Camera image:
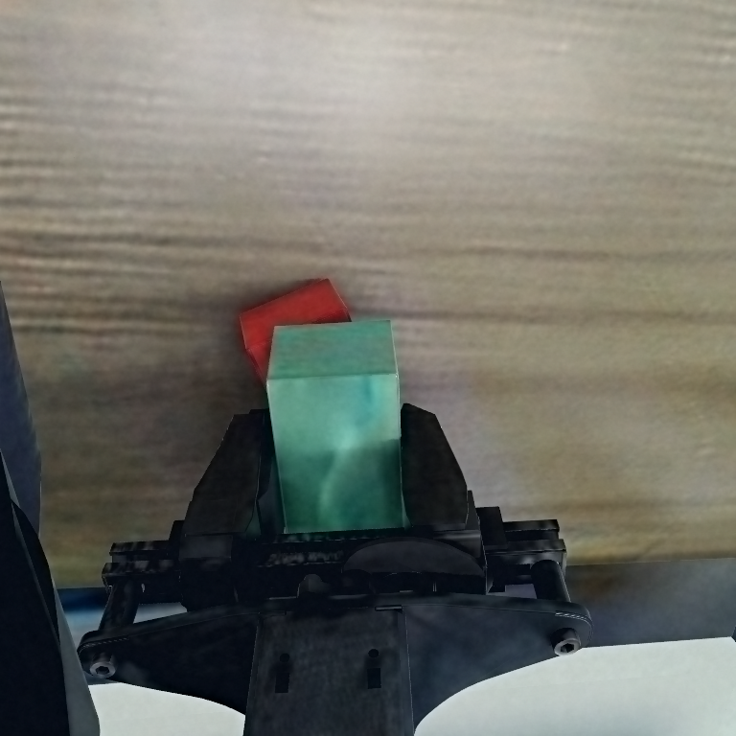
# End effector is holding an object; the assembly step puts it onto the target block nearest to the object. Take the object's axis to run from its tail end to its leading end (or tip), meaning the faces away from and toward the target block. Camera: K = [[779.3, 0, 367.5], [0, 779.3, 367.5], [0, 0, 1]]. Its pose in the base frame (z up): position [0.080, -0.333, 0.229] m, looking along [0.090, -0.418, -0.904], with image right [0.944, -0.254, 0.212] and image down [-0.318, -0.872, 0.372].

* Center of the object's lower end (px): [340, 420]
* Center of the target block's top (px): [335, 417]
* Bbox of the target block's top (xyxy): [244, 305, 416, 518]
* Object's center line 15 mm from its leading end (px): [340, 451]
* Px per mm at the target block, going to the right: 3.5
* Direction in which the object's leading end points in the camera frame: [-0.03, -0.48, 0.88]
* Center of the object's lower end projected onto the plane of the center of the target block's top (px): [335, 408]
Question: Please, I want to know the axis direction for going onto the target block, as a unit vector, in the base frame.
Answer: [0.00, 0.00, -1.00]
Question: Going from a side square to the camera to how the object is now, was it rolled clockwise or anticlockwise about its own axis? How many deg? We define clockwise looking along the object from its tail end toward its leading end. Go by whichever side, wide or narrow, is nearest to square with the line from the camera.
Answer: 4 deg anticlockwise
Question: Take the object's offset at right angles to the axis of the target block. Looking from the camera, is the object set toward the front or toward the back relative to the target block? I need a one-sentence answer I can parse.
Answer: It is set toward the front.
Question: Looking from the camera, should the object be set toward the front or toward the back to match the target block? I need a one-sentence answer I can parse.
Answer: It should be set toward the back.
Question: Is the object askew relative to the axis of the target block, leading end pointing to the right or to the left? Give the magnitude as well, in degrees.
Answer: 12 deg right
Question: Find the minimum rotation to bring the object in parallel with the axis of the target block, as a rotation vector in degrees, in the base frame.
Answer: [-3, 11, 0]
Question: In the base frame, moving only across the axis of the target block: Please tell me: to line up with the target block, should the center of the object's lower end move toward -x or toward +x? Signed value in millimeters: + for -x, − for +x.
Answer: 0.8
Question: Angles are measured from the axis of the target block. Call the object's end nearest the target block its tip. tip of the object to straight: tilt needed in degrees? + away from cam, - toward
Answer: +2°
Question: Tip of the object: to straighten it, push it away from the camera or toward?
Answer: Away
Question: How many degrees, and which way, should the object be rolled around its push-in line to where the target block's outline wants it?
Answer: 17° counterclockwise.
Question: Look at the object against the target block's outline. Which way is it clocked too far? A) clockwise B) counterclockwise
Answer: A
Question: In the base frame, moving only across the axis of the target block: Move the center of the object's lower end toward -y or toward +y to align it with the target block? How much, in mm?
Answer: 2.7 mm -y
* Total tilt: 12 deg
